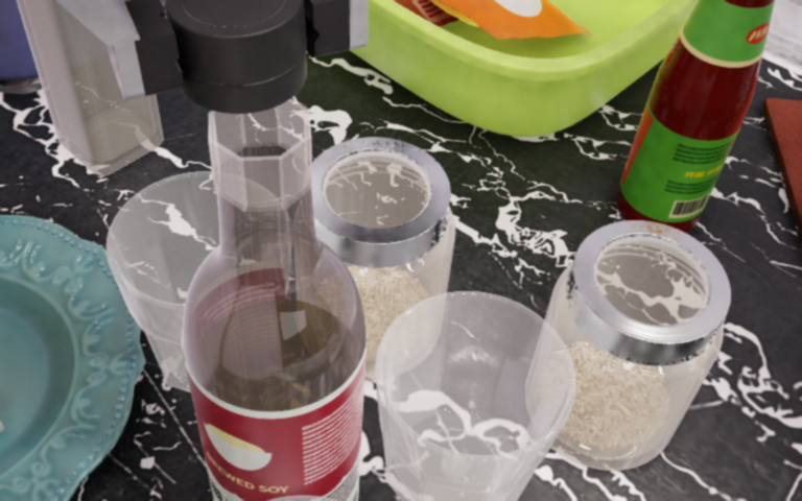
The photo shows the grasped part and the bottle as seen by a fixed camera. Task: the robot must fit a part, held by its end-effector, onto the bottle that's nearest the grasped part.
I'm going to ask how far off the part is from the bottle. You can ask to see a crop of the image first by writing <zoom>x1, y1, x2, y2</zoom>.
<zoom>140, 0, 360, 220</zoom>
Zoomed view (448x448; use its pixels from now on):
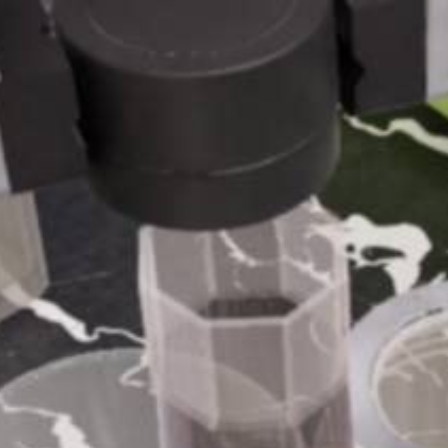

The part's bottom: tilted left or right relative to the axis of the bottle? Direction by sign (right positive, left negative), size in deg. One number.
1

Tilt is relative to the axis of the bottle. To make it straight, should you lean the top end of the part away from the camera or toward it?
toward

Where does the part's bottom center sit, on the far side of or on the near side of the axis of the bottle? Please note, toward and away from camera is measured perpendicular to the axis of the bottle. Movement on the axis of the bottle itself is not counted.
Far side

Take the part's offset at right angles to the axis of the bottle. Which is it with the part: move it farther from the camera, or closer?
Move it closer to the camera, 3.6 mm.

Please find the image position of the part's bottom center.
(210, 152)

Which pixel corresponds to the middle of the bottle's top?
(243, 254)

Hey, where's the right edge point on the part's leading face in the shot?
(339, 143)

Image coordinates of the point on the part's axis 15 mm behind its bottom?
(198, 52)

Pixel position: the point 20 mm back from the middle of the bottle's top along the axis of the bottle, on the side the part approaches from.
(234, 134)

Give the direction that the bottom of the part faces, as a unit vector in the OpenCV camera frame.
[-0.02, 0.69, 0.73]

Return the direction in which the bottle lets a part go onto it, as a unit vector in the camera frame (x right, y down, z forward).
[-0.06, 0.64, 0.76]

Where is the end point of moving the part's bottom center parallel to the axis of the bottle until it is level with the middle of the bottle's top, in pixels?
(217, 237)
